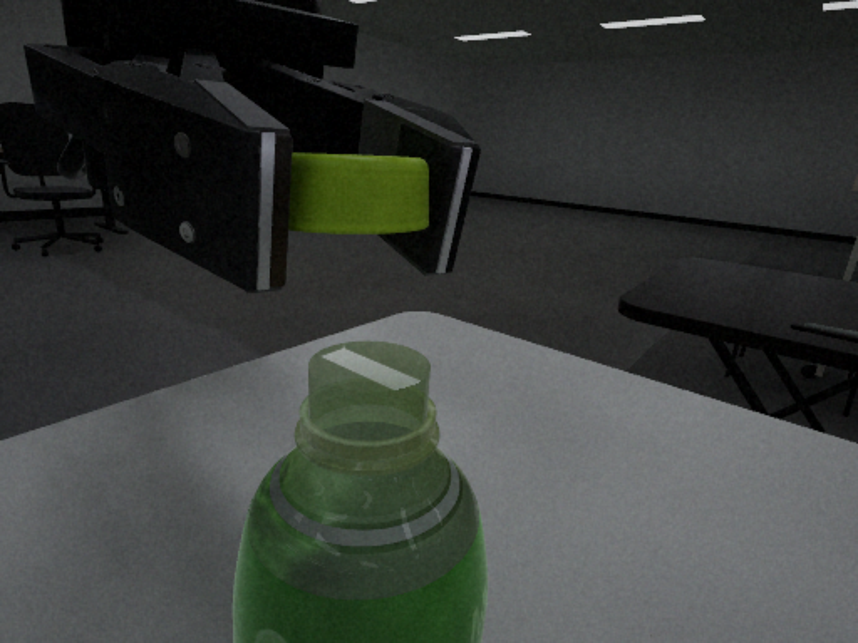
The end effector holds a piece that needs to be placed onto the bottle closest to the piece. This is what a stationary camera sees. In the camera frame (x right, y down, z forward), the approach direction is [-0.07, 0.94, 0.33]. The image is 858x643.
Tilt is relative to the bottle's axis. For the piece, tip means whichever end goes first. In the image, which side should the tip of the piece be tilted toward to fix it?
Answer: Left
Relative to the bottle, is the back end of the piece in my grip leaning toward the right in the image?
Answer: No
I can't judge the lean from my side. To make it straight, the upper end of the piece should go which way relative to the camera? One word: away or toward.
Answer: toward
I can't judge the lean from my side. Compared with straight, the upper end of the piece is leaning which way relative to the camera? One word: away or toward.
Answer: away
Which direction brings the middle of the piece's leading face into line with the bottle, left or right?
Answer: right
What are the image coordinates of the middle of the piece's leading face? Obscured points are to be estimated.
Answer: x=349, y=223
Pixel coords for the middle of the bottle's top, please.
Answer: x=370, y=363
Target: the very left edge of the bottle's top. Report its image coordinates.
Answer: x=307, y=362
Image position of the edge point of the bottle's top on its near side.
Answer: x=371, y=392
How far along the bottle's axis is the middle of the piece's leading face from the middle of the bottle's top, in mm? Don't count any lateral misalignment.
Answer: 29 mm
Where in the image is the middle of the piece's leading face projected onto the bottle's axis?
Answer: x=374, y=224
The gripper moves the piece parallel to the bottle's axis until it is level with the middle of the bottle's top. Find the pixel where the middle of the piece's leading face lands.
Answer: x=347, y=363
